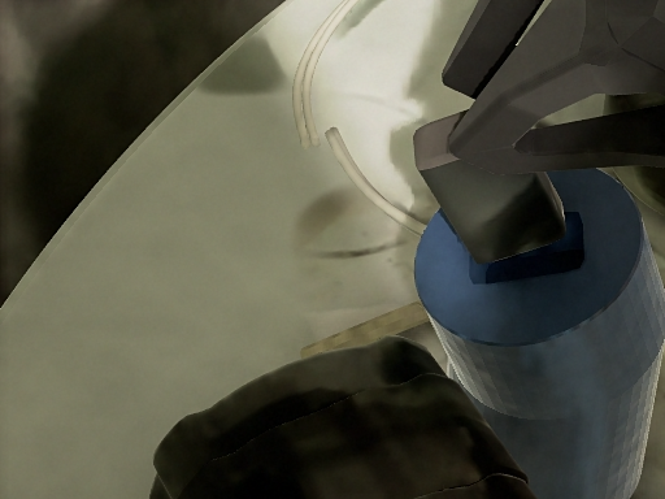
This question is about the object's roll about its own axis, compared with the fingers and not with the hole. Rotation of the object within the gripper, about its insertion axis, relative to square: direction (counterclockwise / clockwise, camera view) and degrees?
counterclockwise, 11.1°

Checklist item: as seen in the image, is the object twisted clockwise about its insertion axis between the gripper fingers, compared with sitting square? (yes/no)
No

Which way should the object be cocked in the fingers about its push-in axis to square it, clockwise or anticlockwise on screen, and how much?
clockwise, 11.1°

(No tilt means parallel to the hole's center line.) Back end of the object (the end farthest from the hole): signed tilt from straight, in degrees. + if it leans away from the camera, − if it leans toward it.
2.0°

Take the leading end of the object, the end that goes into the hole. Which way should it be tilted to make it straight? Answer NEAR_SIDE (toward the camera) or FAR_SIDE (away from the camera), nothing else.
FAR_SIDE

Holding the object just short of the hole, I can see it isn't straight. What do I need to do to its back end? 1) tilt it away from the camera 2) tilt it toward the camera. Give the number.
2

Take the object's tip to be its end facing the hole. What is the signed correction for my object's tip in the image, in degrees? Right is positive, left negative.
-5.7°

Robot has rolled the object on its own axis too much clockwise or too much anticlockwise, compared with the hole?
anticlockwise

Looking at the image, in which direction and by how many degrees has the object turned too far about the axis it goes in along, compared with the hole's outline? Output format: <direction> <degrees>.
counterclockwise 5.9

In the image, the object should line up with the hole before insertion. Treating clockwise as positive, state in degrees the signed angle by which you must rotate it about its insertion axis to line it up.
+5.9°
